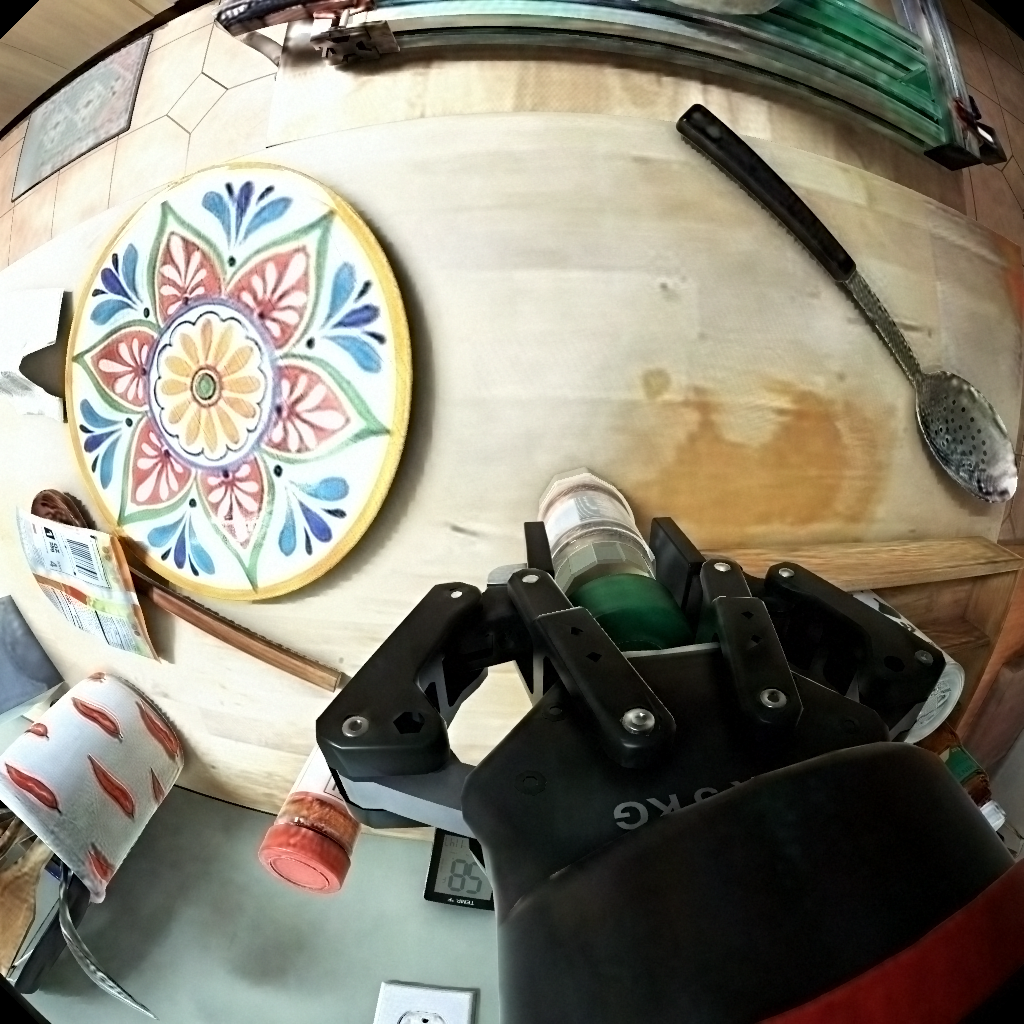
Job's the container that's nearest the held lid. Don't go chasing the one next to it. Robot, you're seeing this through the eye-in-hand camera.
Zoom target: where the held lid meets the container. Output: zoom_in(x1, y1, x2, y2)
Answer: zoom_in(490, 490, 720, 720)
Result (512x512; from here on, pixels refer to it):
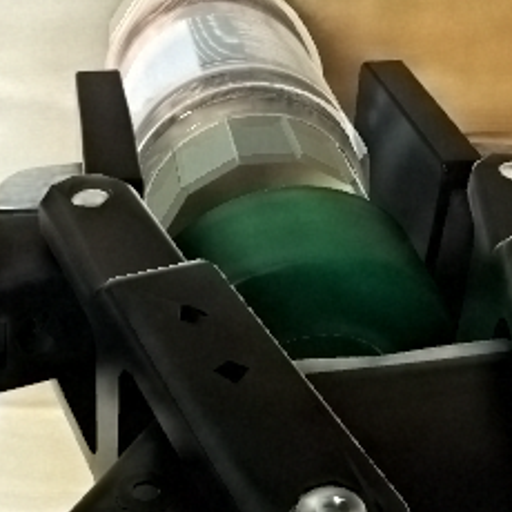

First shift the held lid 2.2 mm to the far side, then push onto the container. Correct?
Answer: Not yet. That move goes the wrong way. Swing the held lid's rear end 9° to the near side, pivoting on its leading end. Shift the held lid 2.2 mm to the near side. Then push it straight on.

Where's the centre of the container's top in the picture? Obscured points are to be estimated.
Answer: (267, 261)

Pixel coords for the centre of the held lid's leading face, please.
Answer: (280, 304)

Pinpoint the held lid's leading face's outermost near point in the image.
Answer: (246, 192)

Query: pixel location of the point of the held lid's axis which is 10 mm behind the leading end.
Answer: (294, 352)

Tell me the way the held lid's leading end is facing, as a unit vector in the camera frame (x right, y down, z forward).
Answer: [-0.01, -0.44, 0.90]

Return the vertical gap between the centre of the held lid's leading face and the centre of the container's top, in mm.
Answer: 8.5 mm

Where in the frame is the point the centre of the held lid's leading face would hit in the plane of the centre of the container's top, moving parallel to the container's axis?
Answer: (271, 273)
